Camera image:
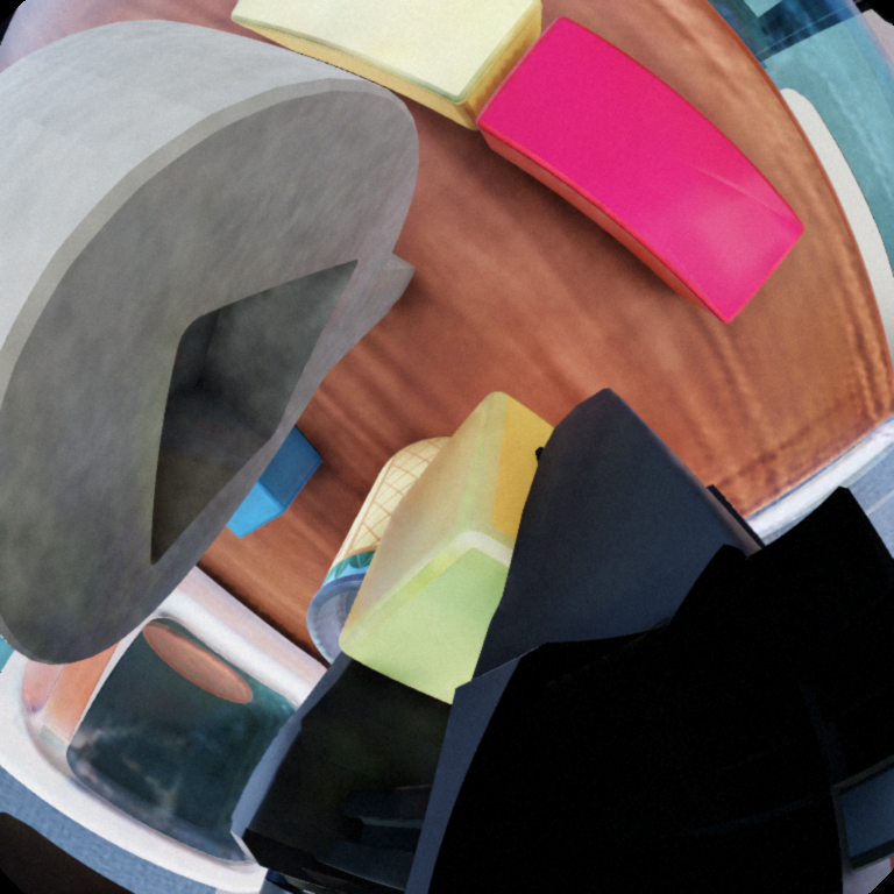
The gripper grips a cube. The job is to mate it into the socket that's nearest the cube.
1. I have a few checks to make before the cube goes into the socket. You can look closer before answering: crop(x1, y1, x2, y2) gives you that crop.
crop(0, 260, 550, 810)
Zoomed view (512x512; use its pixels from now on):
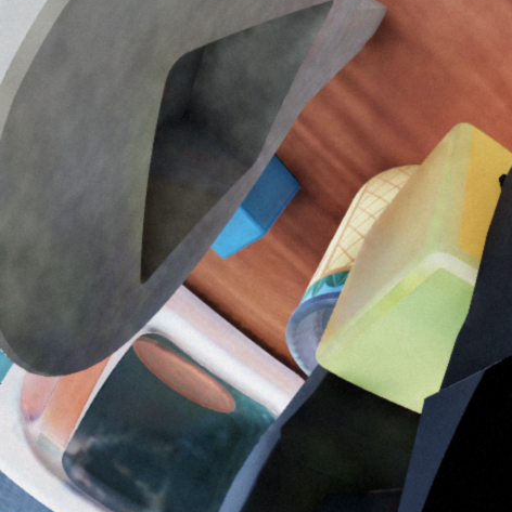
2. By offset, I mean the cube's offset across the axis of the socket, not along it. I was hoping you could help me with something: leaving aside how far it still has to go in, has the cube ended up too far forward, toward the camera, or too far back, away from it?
back
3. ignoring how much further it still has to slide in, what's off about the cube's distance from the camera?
it's too far
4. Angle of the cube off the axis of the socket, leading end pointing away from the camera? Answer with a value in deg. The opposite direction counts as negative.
-0.7
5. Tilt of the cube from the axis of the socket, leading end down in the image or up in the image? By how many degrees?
Up, 0.3°
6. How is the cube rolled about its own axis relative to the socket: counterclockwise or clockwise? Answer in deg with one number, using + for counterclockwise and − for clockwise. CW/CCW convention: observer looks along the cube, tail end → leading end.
0.3
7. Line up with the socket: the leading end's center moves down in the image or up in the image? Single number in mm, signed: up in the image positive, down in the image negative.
0
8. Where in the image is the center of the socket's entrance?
(231, 133)
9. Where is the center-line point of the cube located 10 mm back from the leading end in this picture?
(446, 272)
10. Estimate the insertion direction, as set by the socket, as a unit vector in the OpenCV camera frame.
[-0.82, -0.54, -0.16]
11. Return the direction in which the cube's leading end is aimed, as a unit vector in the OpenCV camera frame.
[-0.82, -0.55, -0.17]
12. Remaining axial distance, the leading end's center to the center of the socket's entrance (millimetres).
24 mm
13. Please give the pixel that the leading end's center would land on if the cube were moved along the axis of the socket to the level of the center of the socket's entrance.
(234, 136)
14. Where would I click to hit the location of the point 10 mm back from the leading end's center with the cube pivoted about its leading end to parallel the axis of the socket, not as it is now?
(446, 272)
